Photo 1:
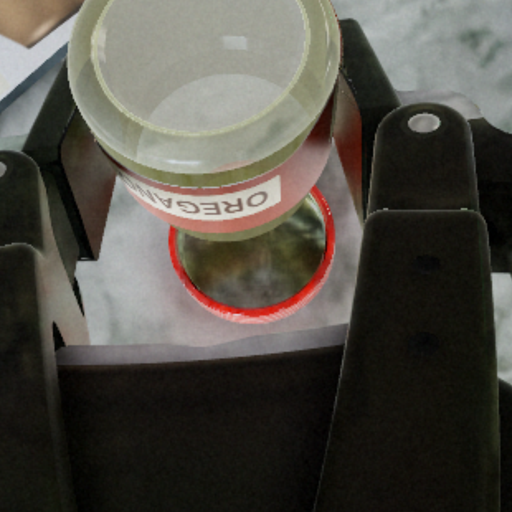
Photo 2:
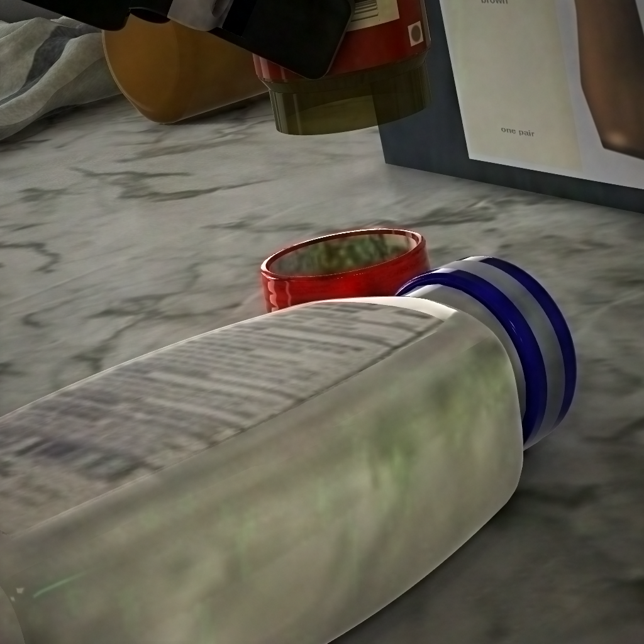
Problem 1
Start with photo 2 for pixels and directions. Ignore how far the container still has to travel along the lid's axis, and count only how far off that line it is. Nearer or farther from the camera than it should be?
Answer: nearer
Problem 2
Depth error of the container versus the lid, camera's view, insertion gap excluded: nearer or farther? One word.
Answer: nearer
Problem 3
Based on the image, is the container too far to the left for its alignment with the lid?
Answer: No
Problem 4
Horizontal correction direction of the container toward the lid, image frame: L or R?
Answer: L
